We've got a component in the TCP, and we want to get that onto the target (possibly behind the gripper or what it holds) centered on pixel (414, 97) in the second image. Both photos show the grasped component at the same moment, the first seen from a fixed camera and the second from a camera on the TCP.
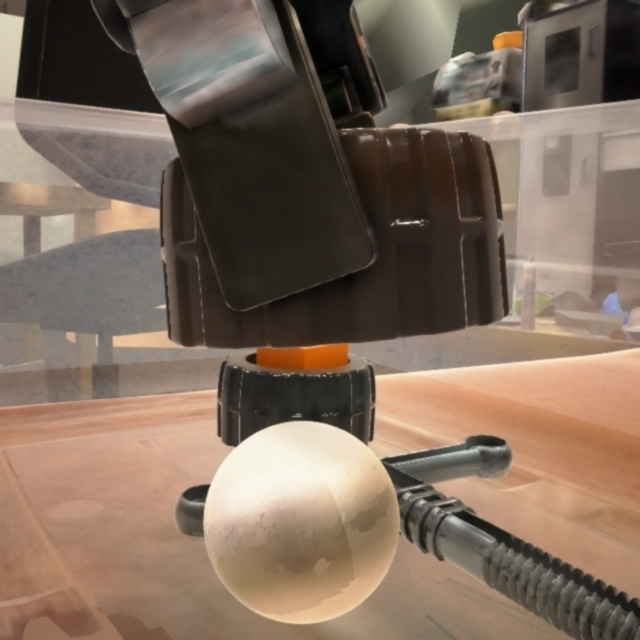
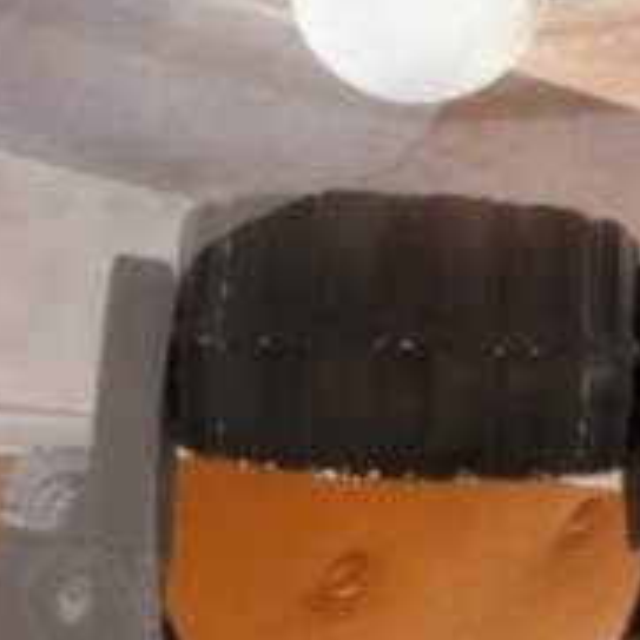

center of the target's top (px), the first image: (303, 424)
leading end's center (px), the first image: (338, 328)
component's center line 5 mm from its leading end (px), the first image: (336, 301)
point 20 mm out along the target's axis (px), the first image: (305, 317)
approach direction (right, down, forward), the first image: [-0.02, 1.00, 0.08]
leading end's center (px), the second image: (410, 236)
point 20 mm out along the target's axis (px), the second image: (410, 247)
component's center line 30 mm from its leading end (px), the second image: (402, 456)
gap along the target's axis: 18 mm
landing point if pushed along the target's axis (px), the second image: (414, 107)
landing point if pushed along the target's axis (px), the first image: (336, 426)
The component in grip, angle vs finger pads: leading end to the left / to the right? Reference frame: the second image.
right
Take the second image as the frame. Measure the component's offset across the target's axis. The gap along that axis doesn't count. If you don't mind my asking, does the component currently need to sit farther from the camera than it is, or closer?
closer
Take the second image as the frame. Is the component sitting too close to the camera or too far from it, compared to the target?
Too far
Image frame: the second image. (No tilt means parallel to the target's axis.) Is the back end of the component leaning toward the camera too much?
Yes
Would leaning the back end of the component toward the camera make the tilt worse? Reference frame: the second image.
Yes
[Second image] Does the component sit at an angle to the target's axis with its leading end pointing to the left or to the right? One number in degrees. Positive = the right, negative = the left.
1
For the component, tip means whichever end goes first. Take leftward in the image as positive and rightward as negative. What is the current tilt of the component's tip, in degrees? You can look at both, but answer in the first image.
-5°
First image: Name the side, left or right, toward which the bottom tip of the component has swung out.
right
